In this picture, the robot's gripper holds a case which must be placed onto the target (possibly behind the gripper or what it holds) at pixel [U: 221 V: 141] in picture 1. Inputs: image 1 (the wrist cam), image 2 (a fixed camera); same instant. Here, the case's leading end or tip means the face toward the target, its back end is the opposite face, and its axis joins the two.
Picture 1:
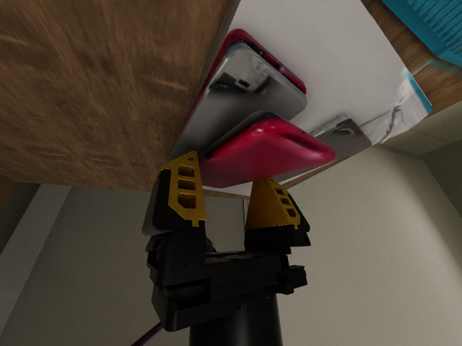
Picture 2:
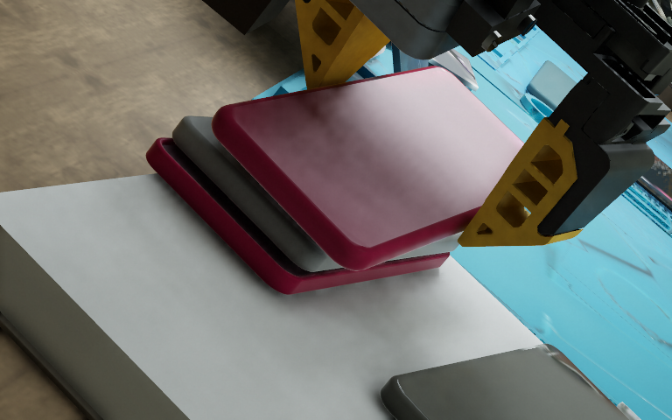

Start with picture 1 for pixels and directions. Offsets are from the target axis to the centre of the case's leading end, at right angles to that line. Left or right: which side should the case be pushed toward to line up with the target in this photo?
left
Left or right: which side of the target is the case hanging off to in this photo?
right
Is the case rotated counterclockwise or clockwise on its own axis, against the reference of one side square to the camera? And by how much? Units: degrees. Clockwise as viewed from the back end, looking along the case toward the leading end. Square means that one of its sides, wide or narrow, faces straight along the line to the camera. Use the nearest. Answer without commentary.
32 degrees clockwise
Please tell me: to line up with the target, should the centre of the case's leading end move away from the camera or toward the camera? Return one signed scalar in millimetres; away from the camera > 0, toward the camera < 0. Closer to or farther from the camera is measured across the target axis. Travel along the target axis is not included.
-11.4
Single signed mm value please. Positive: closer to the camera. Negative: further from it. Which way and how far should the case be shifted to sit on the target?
11.4
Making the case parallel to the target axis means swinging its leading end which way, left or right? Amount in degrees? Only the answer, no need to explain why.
5 degrees left
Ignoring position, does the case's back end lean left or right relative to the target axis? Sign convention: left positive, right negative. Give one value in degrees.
5
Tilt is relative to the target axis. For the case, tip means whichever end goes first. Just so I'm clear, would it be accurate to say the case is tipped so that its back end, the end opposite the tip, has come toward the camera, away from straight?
No
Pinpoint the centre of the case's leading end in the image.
x=230, y=165
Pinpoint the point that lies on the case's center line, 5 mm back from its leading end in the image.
x=230, y=170
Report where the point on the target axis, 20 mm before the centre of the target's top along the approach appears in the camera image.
x=221, y=159
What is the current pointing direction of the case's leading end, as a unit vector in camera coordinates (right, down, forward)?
[0.07, -0.96, 0.28]
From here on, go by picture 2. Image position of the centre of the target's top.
x=339, y=180
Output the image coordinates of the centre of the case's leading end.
x=393, y=165
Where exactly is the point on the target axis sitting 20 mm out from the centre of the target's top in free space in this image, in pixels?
x=374, y=138
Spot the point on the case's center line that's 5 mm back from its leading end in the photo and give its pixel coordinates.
x=401, y=154
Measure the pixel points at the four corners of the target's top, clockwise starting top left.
x=180, y=112, x=354, y=122, x=471, y=236, x=321, y=255
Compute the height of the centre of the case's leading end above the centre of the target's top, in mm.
19.2
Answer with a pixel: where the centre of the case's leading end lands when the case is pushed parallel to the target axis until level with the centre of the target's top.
x=359, y=205
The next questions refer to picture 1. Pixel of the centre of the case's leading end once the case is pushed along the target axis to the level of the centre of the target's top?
x=230, y=148
